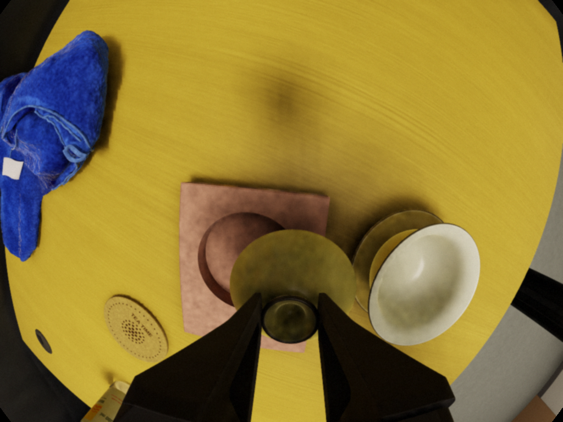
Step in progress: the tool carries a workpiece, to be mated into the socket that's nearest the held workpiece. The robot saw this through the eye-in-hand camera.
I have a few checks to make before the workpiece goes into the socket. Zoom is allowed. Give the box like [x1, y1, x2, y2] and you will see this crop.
[160, 122, 460, 422]
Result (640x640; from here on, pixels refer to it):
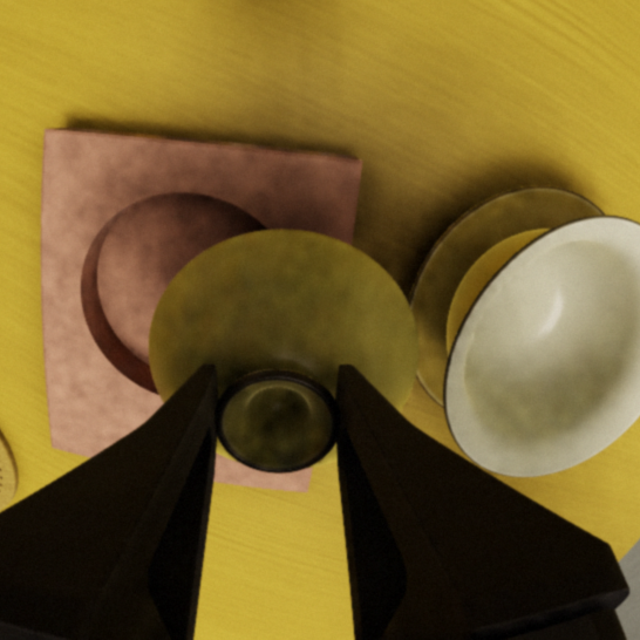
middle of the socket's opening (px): (185, 305)
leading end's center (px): (282, 361)
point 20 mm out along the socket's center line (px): (172, 327)
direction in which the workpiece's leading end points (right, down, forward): [0.08, -0.13, 0.99]
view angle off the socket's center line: 24 degrees
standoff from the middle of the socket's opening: 35.0 mm
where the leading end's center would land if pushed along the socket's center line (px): (285, 314)
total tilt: 1 degree
